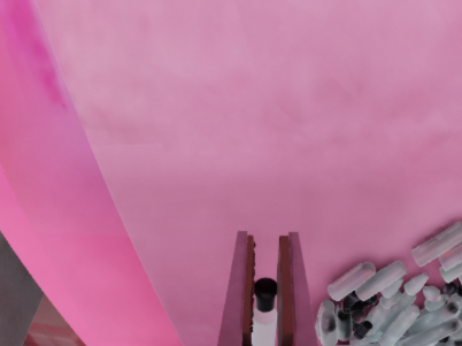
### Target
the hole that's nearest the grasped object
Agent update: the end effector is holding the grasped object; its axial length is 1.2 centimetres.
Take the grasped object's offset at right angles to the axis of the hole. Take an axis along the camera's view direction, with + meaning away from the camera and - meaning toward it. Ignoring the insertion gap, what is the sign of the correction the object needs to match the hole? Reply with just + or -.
-
